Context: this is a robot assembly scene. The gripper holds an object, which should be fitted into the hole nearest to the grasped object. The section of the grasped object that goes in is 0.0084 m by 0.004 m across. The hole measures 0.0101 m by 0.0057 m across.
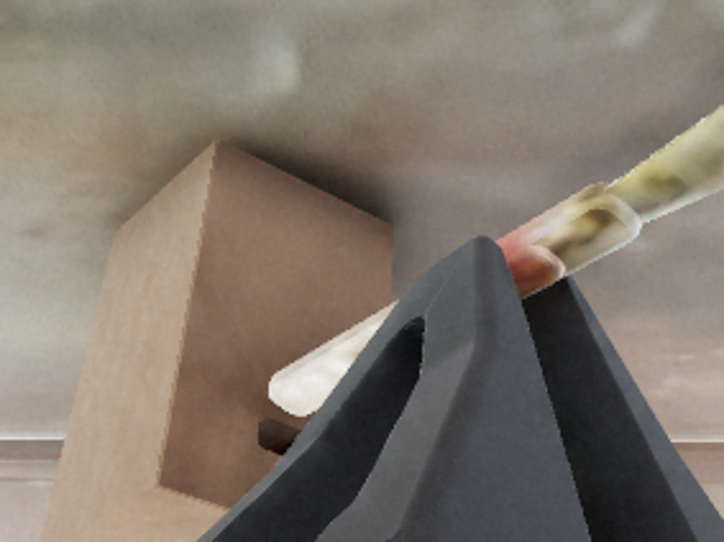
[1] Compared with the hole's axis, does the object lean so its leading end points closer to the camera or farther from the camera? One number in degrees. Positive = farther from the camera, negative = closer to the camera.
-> 1.8
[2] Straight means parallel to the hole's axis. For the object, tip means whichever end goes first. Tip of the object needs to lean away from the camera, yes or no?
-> No
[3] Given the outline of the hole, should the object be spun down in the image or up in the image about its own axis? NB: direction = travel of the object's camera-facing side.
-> Down
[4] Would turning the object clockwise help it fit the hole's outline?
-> No.
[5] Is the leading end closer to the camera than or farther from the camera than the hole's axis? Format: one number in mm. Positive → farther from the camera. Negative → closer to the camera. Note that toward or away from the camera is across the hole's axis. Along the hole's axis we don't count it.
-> -3
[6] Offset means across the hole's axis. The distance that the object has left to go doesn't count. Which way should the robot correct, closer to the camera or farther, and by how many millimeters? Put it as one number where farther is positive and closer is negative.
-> +3 mm
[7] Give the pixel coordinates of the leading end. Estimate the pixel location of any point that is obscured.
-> (282, 398)
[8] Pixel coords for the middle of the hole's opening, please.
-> (282, 439)
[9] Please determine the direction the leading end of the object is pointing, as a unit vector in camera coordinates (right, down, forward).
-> [-0.58, 0.49, 0.66]
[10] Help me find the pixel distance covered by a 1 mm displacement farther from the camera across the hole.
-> 4.6
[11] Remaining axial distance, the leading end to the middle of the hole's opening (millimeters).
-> 8 mm
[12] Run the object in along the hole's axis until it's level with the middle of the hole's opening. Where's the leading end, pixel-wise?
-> (255, 414)
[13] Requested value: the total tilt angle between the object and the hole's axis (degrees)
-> 1.9
